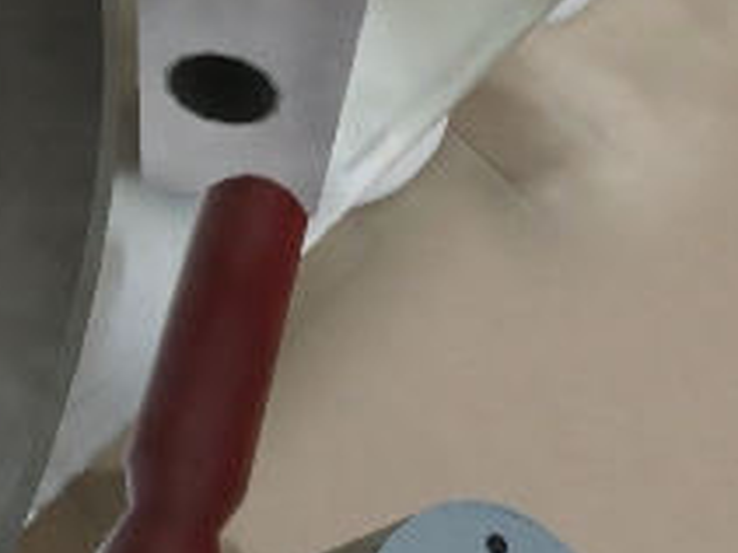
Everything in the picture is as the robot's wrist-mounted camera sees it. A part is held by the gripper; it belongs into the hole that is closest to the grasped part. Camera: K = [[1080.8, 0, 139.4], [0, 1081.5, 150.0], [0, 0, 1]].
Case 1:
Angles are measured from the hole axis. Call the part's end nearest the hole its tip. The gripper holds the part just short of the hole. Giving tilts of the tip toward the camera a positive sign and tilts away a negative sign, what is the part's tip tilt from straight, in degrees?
+2°

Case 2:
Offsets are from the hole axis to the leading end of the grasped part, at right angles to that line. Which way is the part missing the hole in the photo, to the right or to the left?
It's missing it to the right.

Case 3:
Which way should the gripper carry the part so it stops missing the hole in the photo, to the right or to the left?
It should carry it to the left.

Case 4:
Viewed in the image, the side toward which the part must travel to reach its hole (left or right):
Left

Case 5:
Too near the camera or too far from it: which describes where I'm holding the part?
Too far from it.

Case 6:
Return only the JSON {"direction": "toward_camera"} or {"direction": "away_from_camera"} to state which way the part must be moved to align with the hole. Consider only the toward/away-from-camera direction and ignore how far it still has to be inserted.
{"direction": "toward_camera"}

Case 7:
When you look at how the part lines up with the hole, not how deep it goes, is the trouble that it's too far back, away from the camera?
Yes
